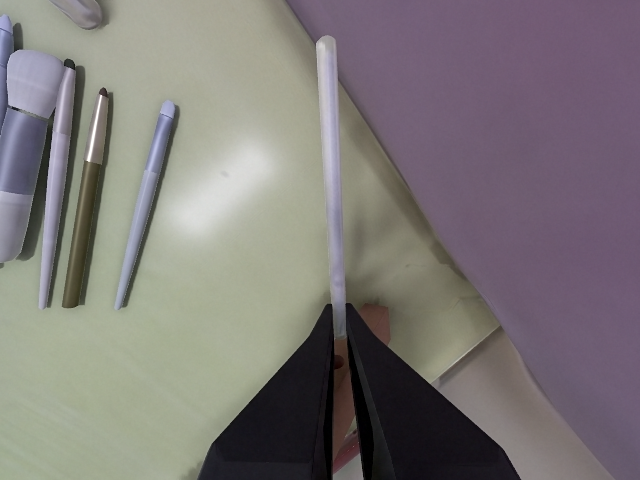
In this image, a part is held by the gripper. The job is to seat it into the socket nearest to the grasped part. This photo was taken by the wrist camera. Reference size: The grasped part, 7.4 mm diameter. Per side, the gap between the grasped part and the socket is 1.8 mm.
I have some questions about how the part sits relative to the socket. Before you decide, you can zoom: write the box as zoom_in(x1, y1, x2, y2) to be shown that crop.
zoom_in(280, 270, 390, 380)
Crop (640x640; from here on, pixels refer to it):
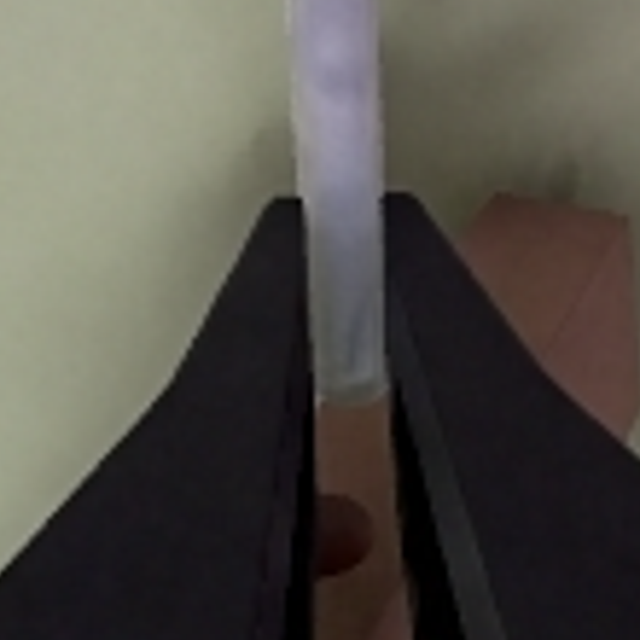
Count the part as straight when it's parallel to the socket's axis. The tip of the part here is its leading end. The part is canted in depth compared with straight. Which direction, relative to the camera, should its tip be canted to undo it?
Toward the camera
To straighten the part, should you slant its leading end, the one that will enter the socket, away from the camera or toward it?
toward
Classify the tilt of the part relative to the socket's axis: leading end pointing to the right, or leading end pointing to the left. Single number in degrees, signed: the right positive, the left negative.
-3
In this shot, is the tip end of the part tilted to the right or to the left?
It's tilted to the left.
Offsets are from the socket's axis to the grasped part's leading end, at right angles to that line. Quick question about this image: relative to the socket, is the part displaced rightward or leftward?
It's displaced rightward.
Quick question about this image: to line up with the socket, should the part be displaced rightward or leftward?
It should be displaced leftward.
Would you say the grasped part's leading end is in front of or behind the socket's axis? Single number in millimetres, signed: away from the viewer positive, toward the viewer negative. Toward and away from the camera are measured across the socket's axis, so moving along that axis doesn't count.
-0.6
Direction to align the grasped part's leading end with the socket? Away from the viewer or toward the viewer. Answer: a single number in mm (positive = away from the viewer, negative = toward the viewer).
0.6
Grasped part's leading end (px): (349, 387)
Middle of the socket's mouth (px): (317, 533)
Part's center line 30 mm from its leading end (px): (336, 99)
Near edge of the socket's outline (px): (322, 579)
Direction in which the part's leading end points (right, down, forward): [0.07, 0.95, 0.29]
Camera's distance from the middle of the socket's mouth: 13.4 cm
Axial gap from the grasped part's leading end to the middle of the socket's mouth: 15.4 mm
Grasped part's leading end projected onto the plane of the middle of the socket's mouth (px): (367, 532)
